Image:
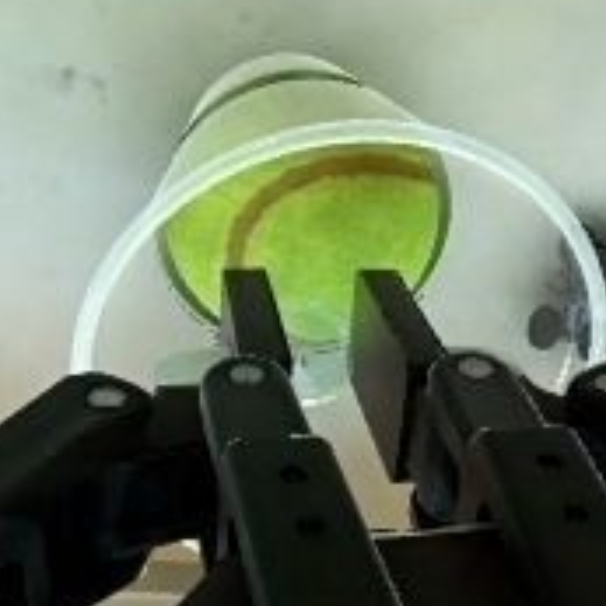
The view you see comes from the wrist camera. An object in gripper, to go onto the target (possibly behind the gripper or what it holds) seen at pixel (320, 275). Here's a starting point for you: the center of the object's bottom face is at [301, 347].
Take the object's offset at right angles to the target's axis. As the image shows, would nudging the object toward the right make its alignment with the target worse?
No
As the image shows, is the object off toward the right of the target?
No
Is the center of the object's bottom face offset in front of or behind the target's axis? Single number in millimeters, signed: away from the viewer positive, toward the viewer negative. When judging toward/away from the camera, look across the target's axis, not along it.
-3.1
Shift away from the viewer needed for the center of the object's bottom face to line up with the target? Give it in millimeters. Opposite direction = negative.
+3.1
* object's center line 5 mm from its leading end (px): [305, 360]
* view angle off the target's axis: 31.1°
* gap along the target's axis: 28.0 mm
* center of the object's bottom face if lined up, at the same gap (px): [340, 351]
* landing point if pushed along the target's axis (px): [285, 270]
